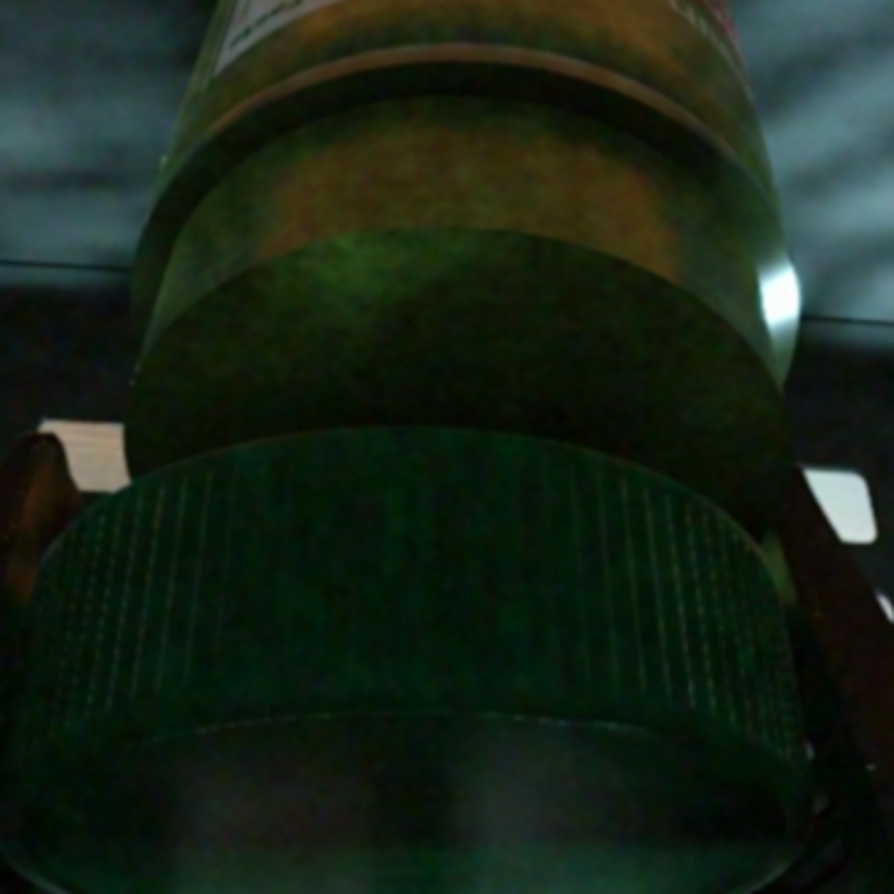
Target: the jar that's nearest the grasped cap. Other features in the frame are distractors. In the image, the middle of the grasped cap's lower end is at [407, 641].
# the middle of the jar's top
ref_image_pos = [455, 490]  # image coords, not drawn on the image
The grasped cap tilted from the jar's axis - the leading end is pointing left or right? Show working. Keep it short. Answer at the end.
Leading end at [407, 641]
20 mm back along its center line: [405, 863]
If it were straight, that would be at [391, 855]
The difference has a component of 14.4 px right
At about 12.24 px/mm, that's 14.4 / 12.24 = 1.2 mm
Its tail end leans asin(1.2 / 20) = 3° that way, so its leading end points left
Answer: Left
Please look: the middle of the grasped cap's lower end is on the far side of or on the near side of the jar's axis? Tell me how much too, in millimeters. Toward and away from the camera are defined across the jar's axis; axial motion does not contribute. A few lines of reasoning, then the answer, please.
Leading end at [407, 641], jar at [455, 490]
Gap along the axis ≈ 9.0 mm
Pushed straight on, it lands at [413, 561]
Its miss has a component of 73.4 px to the far side
Scale that way ≈ 6.38 px/mm
Offset = 73.4 / 6.38 = 11.5 mm
Answer: 11.5 mm to the far side
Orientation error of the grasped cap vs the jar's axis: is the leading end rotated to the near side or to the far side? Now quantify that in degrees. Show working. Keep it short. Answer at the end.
If it were straight, the grasped cap would be seen about 59° from end-on
It's seen about 64° from end-on
Its tail end leans 64 - 59 = 5° to the far side, so its leading end points to the near side
Answer: 5 degrees to the near side
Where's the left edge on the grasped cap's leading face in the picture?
[40, 638]
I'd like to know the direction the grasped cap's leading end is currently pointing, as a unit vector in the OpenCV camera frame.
[-0.01, -0.80, 0.60]
